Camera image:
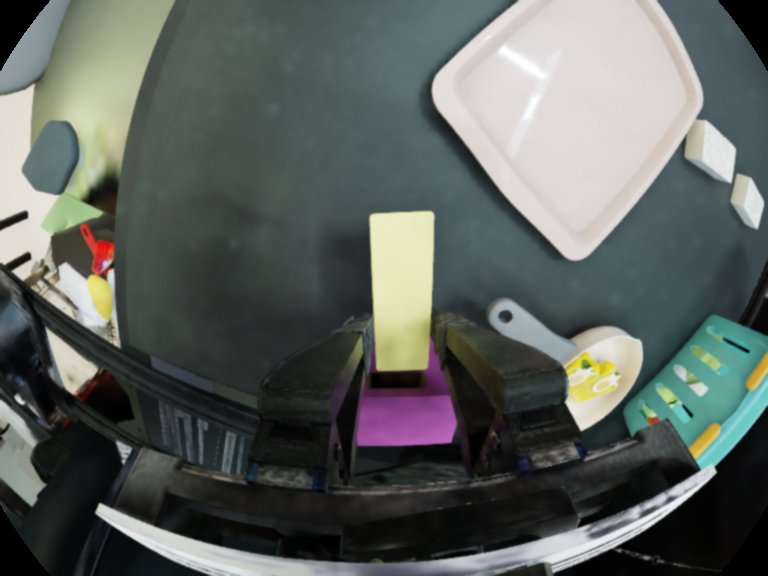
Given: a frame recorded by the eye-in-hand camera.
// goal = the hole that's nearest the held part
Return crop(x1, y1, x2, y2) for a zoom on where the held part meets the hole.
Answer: crop(250, 140, 530, 420)
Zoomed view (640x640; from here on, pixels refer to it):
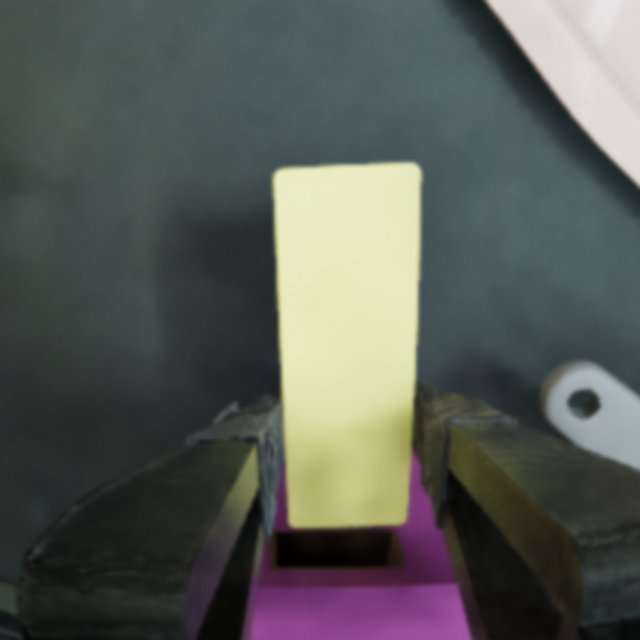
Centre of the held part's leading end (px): [346, 516]
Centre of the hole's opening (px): [335, 548]
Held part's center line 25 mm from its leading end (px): [346, 416]
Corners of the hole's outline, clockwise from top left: [276, 531], [390, 531], [397, 565], [276, 567]
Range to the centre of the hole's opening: 16.5 cm
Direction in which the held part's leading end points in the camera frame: [0.03, 0.94, 0.34]
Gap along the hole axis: 11.6 mm
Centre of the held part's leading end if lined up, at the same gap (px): [338, 511]
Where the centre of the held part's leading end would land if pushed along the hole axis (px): [343, 553]
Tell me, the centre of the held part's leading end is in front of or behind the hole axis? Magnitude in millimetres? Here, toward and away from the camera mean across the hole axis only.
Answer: 1.5 mm in front
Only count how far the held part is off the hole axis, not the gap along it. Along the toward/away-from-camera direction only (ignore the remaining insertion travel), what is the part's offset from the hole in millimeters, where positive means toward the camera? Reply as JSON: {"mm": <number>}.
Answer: {"mm": 1.5}
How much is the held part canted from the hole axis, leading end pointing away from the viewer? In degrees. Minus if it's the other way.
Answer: -5
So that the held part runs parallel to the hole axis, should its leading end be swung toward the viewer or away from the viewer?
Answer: Away
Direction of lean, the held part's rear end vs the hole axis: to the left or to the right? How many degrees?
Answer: 4 degrees left
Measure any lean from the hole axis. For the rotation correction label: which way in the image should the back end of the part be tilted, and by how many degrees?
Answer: Right, 4°
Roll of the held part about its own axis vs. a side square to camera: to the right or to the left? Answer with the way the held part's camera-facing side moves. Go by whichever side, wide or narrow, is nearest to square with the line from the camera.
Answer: Right
